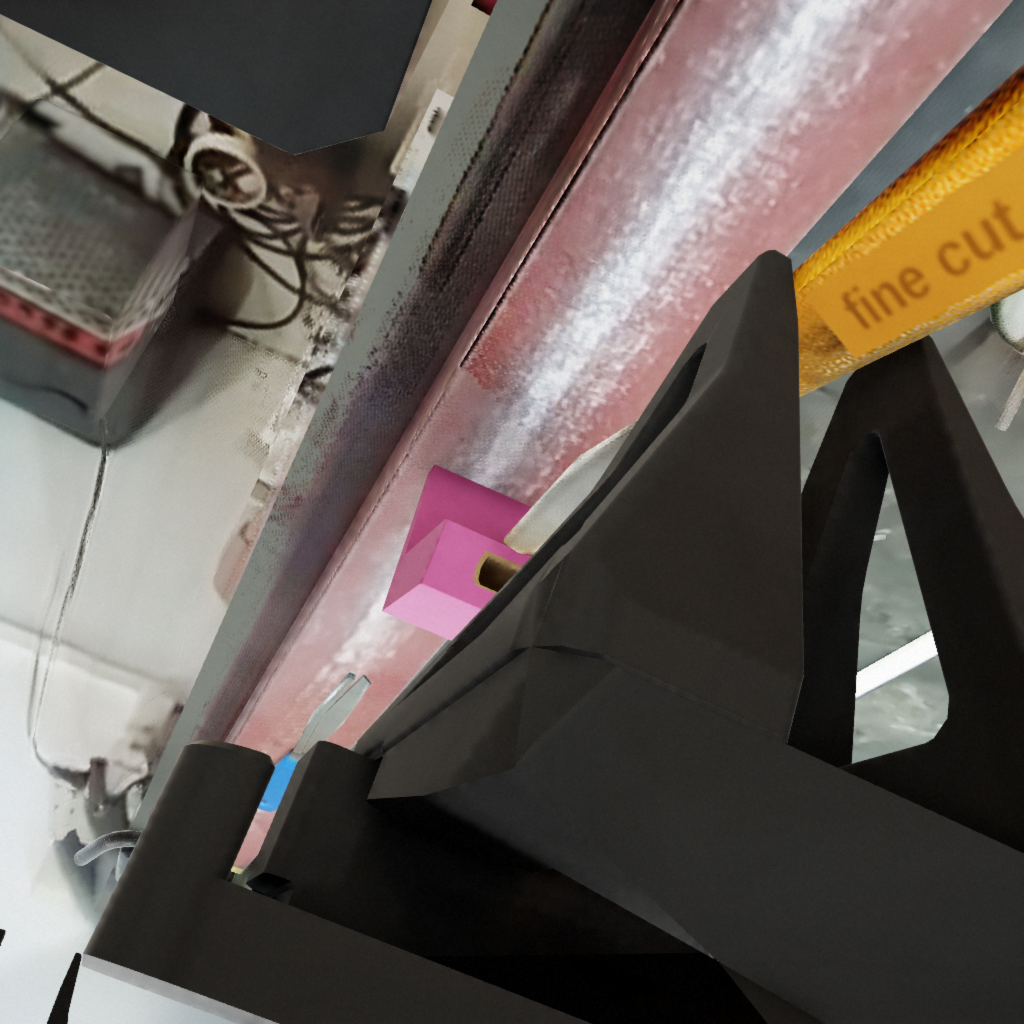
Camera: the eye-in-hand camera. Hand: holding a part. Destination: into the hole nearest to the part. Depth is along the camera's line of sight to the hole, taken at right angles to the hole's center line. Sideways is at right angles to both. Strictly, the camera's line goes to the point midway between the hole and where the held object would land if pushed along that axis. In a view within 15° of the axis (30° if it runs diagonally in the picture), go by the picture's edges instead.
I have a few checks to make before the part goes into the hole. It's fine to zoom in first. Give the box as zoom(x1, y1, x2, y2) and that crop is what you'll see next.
zoom(420, 450, 620, 650)
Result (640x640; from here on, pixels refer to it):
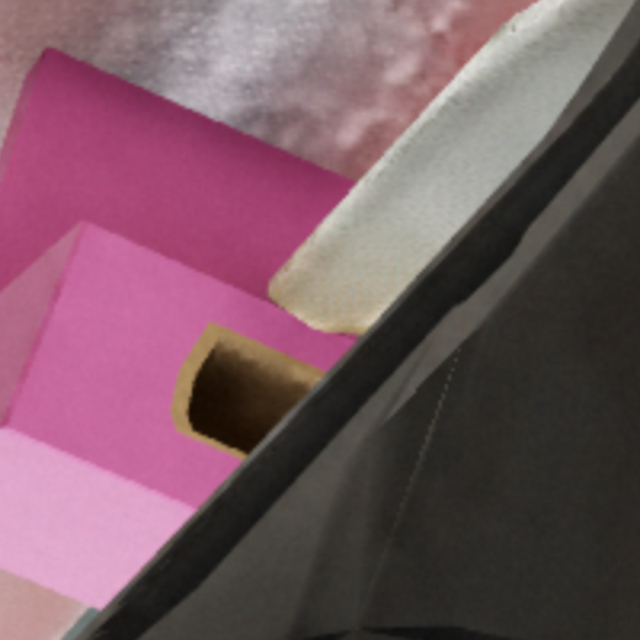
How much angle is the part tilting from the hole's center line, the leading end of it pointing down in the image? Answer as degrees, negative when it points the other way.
1.1
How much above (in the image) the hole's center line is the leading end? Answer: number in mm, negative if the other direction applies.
7.6
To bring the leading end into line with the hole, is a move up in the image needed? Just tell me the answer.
no
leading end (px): (306, 315)
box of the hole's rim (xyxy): [177, 329, 440, 524]
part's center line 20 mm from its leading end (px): (390, 256)
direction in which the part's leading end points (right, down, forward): [-0.30, 0.24, 0.92]
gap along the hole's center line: 1.8 mm
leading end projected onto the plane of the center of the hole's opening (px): (299, 319)
